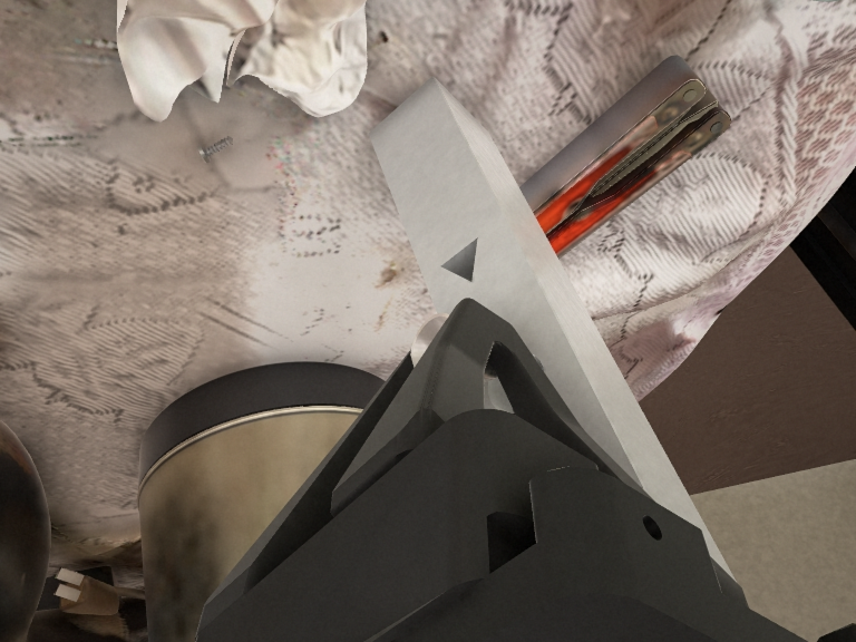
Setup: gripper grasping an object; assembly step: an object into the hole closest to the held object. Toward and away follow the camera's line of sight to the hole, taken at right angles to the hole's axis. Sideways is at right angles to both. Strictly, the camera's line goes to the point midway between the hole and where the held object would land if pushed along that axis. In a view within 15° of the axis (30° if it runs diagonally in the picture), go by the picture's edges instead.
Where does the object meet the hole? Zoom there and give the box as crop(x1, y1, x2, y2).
crop(480, 320, 610, 450)
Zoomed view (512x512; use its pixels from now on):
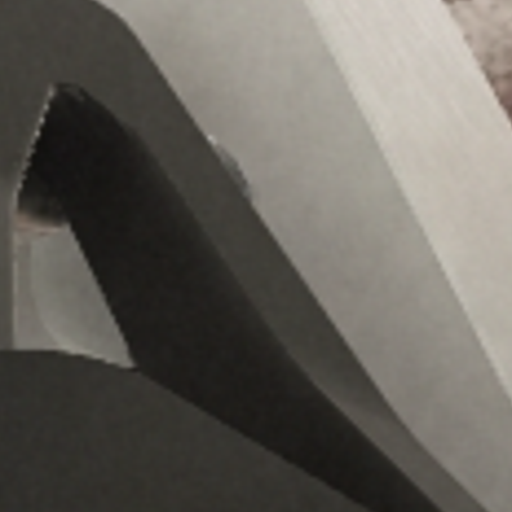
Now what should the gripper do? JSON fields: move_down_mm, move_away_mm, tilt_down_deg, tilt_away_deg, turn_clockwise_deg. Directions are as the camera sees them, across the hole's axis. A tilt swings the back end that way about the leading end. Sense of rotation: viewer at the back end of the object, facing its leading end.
{"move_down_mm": -0.3, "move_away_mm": 1.5, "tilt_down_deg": -7, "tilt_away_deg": -7, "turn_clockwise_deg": 0}
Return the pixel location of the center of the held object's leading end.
(49, 195)
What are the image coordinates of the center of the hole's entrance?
(139, 244)
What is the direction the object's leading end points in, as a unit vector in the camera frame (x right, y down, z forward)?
[0.73, 0.30, 0.61]
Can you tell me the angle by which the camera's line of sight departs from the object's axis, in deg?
46.6
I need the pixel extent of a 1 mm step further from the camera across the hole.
13.0
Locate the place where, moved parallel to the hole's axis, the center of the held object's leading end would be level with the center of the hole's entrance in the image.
(154, 258)
